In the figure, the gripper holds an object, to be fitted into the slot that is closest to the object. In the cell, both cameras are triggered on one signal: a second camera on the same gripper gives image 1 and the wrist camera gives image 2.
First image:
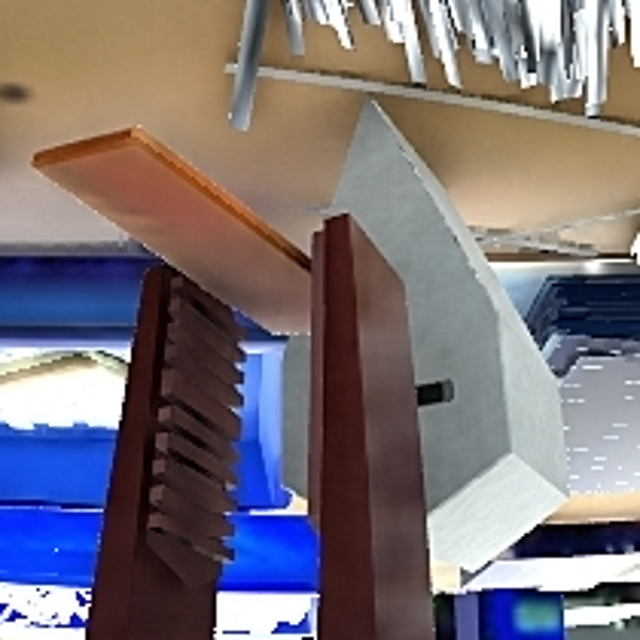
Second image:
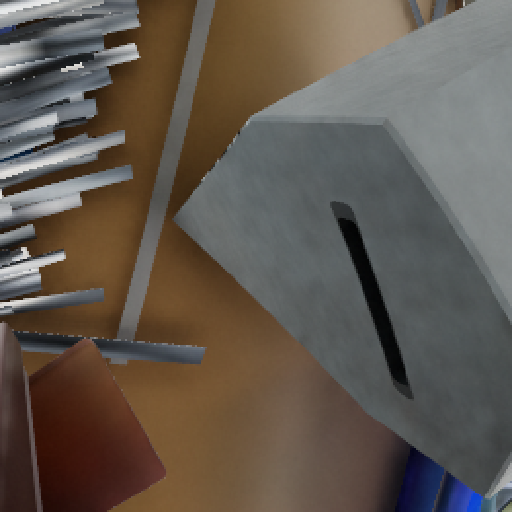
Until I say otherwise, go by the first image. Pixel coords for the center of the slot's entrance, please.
(387, 402)

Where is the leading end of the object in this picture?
(330, 326)

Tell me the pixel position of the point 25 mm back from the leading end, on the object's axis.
(254, 270)

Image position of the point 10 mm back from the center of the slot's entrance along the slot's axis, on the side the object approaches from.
(366, 388)

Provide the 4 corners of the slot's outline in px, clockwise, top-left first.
(332, 402), (442, 381), (444, 401), (333, 421)

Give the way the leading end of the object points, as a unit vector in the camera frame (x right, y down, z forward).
[0.56, 0.35, 0.75]

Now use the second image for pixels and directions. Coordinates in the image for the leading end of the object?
(133, 410)

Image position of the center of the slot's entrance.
(376, 306)

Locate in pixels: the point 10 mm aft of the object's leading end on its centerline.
(60, 454)

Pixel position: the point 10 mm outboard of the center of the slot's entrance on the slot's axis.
(313, 348)

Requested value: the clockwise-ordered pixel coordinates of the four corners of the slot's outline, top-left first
(336, 216), (354, 221), (410, 389), (392, 378)

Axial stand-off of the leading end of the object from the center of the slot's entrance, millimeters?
32 mm

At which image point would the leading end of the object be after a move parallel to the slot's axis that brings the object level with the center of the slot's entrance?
(350, 274)

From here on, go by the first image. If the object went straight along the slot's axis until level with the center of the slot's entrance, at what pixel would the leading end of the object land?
(402, 380)

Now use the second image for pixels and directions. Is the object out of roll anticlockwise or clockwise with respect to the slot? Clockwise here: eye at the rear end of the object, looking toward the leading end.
clockwise

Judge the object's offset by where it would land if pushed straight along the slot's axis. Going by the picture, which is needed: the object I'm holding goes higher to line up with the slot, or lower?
lower

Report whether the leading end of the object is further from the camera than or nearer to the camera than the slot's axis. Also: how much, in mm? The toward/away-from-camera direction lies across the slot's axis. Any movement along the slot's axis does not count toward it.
2 mm further
